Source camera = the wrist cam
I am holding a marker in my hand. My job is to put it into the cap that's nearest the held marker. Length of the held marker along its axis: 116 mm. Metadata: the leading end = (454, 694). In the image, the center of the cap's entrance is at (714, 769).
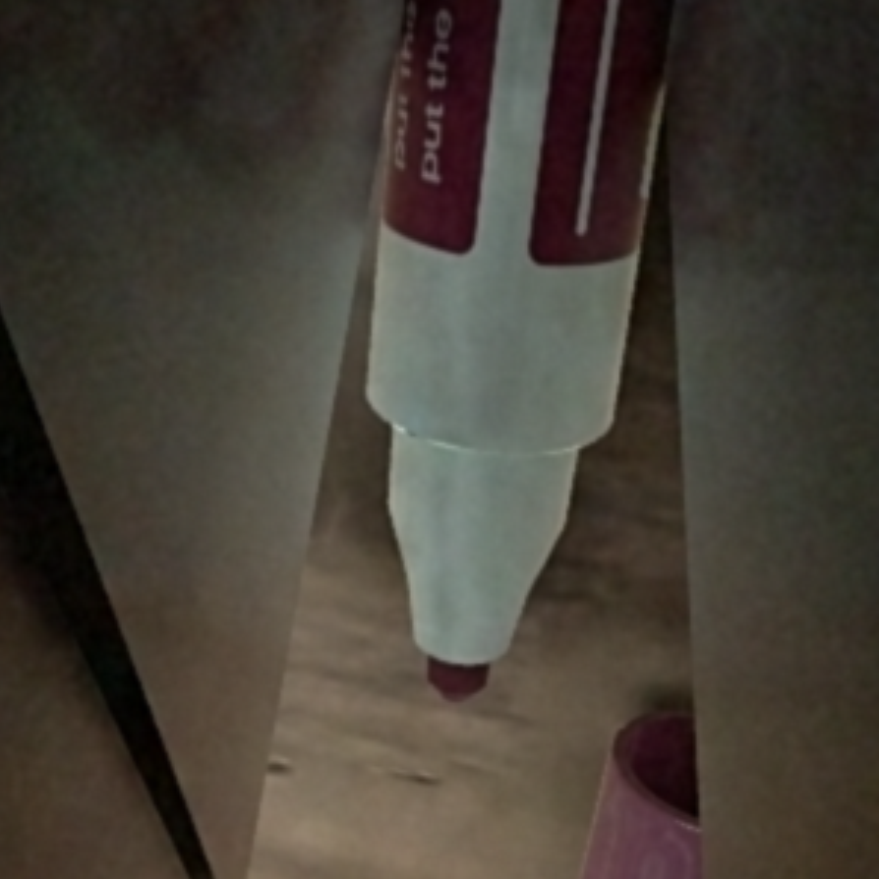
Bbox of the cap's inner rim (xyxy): [626, 717, 801, 826]
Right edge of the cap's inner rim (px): (802, 793)
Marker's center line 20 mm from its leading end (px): (483, 459)
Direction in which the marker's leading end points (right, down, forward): [-0.10, 0.87, 0.48]
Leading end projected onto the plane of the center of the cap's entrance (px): (447, 730)
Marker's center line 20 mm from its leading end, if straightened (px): (502, 463)
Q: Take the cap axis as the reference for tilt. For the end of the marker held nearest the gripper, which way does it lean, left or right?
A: left
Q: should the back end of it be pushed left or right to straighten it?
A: right
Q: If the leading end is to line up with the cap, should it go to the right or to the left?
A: Right
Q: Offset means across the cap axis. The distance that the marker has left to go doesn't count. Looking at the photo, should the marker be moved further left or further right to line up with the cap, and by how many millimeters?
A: Further right, 21.1 mm
